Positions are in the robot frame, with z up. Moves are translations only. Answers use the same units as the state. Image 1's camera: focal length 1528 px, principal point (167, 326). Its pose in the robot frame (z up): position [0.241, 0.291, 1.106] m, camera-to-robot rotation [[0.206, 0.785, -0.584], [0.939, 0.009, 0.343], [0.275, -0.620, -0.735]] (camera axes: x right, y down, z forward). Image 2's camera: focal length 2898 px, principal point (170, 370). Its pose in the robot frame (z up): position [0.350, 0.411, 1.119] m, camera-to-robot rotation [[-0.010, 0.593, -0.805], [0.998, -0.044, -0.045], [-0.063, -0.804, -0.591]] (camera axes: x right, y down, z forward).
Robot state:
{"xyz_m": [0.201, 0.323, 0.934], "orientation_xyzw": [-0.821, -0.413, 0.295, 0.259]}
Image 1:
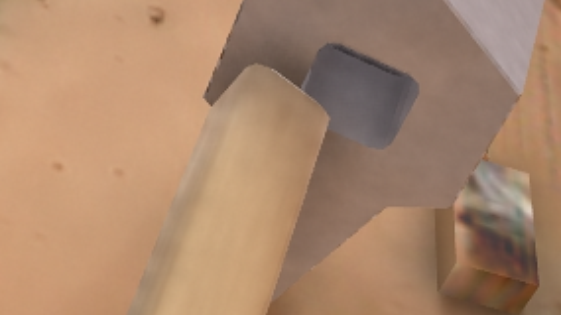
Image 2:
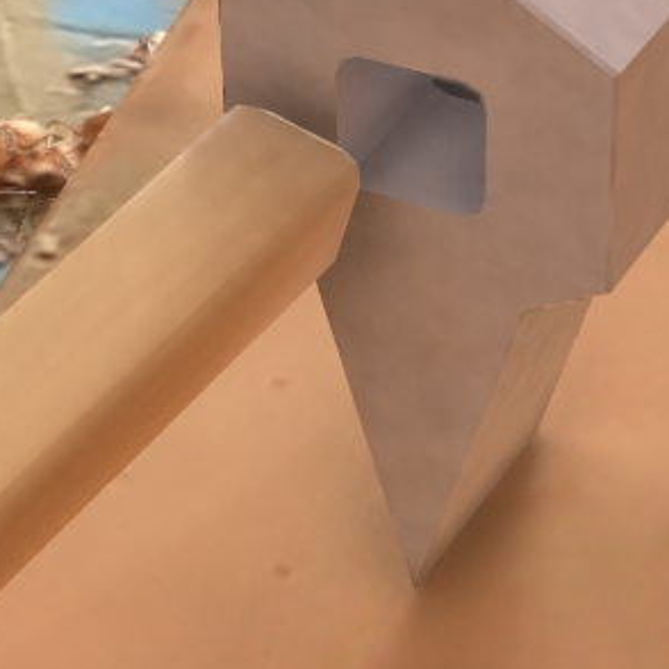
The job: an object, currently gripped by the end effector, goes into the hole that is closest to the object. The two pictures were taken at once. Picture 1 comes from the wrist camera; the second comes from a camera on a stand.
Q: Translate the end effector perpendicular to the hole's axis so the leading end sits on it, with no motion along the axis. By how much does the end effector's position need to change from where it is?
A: [0.007, 0.012, 0.007]
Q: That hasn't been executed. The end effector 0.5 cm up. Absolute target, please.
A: [0.201, 0.323, 0.939]
